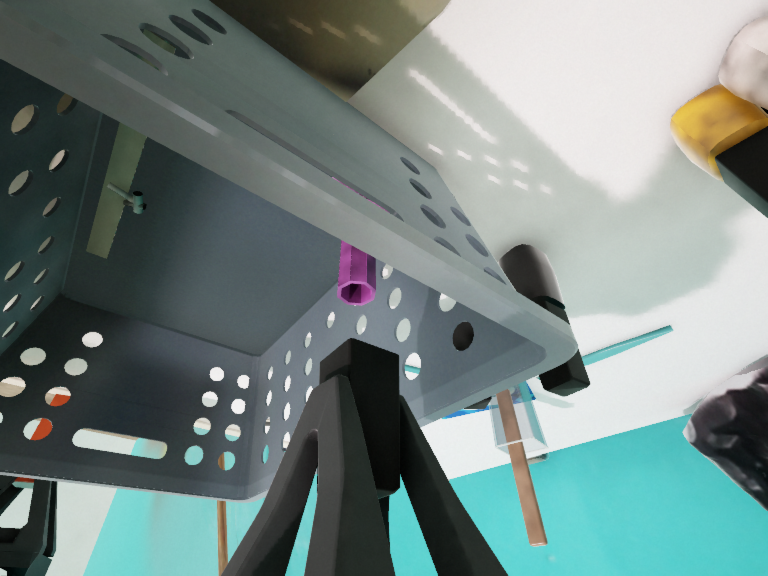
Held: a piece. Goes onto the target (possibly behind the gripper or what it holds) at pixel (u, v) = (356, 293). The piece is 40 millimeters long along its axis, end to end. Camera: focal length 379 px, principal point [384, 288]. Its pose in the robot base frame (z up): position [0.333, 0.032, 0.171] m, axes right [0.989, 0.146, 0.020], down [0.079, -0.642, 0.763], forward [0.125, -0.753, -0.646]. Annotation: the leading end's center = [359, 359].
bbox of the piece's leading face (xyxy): [317, 336, 400, 378]
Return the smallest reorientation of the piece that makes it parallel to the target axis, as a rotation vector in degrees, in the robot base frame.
[0, -1, 0]
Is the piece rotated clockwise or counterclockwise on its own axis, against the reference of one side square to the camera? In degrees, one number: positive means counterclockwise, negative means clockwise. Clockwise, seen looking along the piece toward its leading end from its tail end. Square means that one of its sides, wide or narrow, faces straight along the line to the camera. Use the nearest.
-34.1
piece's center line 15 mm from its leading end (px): [358, 403]
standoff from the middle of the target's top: 27.9 mm
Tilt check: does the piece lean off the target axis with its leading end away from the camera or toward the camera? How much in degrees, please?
toward, 0.1°
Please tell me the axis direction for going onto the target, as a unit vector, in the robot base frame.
[0.00, 0.00, -1.00]
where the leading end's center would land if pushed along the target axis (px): [360, 293]
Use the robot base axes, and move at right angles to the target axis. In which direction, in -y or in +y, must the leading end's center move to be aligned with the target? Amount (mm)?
-y, 0.1 mm
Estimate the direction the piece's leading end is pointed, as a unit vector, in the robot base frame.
[-0.02, 0.00, -1.00]
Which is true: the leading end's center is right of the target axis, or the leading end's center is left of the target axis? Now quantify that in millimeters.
right, 1.7 mm
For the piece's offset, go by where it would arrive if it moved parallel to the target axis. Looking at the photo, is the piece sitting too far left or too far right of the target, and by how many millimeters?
Too far right, 1.7 mm
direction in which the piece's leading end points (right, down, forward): [-0.04, -0.76, 0.64]
